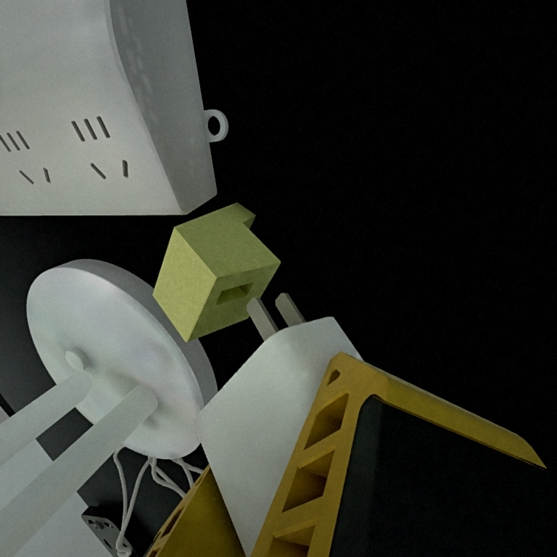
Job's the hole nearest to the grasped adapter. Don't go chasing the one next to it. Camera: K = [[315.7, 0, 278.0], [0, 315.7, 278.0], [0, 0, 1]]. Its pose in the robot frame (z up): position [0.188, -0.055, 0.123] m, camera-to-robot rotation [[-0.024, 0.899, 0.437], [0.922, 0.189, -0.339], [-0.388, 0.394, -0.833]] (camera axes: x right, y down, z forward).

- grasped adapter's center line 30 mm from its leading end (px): (315, 380)
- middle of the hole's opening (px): (235, 293)
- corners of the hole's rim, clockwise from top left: (222, 290), (254, 281), (246, 295), (214, 305)
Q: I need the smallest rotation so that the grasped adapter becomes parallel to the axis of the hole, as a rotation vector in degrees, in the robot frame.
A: [-8, 2, 6]
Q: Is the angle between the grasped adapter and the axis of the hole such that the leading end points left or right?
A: right
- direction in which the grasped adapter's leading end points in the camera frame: [-0.49, -0.76, 0.42]
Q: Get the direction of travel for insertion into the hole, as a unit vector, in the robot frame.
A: [-0.42, -0.84, -0.33]
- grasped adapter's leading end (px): (266, 298)
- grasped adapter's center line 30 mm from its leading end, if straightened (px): (329, 369)
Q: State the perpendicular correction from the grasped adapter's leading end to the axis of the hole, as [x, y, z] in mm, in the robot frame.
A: [6.2, -3.9, 1.9]
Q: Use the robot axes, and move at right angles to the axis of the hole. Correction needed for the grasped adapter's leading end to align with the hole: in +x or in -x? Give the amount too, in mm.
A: +x, 6.2 mm
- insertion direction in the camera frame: [-0.64, -0.67, 0.38]
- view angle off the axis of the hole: 65 degrees
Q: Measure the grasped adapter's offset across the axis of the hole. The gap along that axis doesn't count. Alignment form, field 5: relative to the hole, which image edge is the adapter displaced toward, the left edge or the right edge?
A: Right edge
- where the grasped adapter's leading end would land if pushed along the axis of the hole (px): (247, 277)
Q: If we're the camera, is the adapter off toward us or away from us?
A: toward us
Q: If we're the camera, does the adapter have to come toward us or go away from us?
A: away from us
